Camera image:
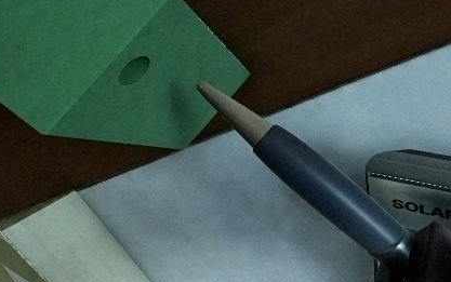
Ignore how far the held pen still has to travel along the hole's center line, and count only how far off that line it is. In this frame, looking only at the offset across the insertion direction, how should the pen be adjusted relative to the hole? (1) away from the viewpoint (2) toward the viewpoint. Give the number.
2
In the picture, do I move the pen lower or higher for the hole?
Move it lower in the picture.
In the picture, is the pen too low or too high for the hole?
It's too high in the picture.
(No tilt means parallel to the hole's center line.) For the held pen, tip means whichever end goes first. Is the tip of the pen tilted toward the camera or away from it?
toward
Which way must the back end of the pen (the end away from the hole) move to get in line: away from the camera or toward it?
Toward it
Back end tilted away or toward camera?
away
